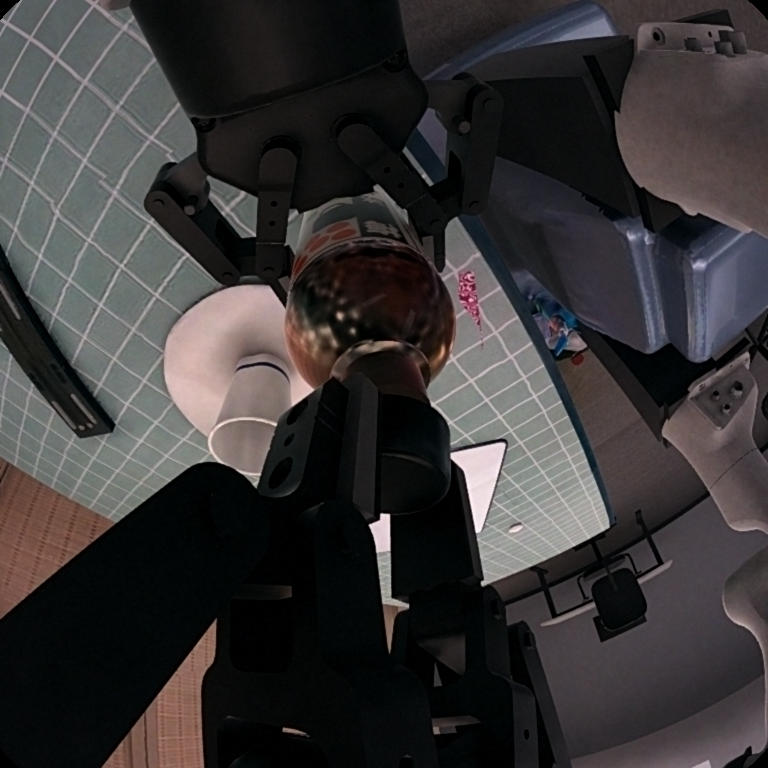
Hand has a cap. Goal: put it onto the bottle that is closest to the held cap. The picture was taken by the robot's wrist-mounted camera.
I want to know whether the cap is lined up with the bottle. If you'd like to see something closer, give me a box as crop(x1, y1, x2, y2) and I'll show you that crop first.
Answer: crop(270, 310, 470, 510)
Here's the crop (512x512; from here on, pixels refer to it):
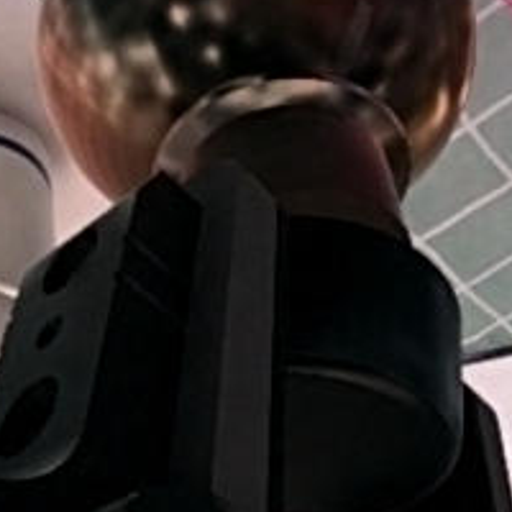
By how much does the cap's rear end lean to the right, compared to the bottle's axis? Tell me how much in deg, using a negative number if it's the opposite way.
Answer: -13
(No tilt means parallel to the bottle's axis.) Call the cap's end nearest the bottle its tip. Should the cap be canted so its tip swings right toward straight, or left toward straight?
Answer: Left
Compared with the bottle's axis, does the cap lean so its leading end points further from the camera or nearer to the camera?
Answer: further
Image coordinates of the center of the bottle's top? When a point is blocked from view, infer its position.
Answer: [301, 275]
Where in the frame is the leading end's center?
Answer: [313, 320]
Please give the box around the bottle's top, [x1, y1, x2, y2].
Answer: [185, 189, 413, 347]
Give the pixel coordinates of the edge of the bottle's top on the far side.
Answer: [315, 344]
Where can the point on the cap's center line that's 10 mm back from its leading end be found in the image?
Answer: [304, 399]
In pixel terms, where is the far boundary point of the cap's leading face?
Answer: [328, 405]
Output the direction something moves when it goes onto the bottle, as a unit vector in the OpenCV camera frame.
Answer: [-0.14, -0.67, 0.73]
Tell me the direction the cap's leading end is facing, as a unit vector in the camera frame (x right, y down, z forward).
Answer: [0.10, -0.67, 0.74]
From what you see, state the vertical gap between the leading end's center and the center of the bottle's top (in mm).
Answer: 6.3
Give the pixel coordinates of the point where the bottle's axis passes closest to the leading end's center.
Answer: [309, 320]
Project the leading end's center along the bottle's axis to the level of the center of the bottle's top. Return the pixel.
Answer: [304, 276]
